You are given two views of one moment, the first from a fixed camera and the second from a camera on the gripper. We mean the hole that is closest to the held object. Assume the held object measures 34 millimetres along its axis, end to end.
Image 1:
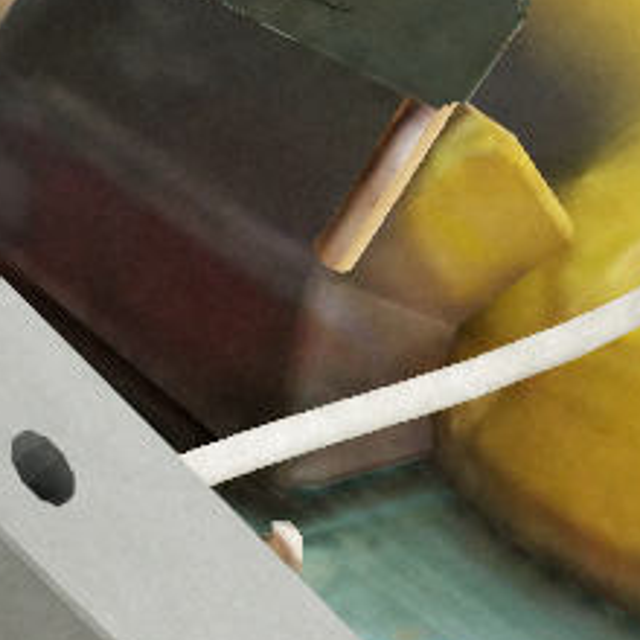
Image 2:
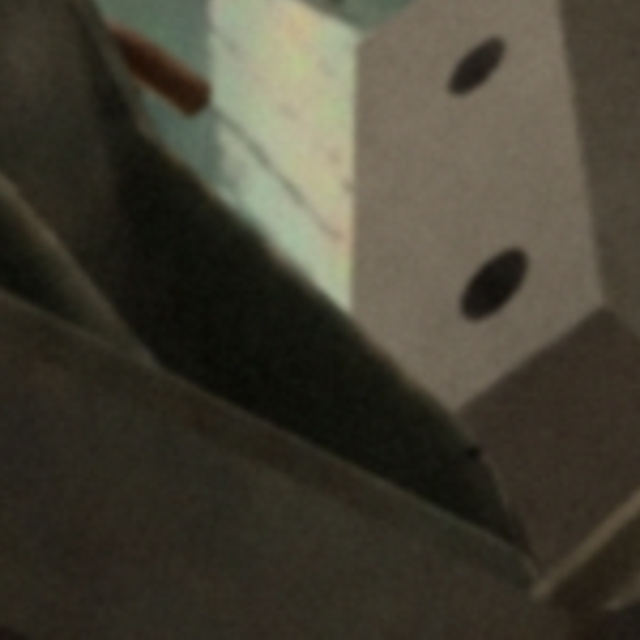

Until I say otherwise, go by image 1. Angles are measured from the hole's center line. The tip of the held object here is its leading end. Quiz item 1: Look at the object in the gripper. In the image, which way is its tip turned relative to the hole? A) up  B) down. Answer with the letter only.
B
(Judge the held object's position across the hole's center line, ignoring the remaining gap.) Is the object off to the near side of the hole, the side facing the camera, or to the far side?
far
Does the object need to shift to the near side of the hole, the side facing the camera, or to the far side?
near
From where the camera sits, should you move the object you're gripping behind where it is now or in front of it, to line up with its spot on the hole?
In front
